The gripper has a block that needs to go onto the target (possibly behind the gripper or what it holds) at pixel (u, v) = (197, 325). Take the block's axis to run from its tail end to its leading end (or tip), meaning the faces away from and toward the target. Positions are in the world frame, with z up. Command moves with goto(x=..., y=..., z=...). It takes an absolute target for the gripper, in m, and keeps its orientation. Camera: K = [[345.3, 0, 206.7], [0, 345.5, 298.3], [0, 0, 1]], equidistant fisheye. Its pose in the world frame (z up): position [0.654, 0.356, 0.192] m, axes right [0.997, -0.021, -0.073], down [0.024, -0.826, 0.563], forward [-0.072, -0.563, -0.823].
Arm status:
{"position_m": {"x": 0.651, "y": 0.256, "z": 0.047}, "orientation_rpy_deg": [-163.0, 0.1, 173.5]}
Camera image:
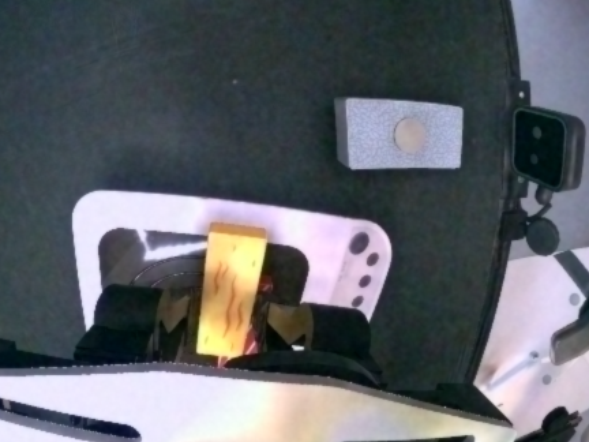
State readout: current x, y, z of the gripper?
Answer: {"x": 0.651, "y": 0.256, "z": 0.047}
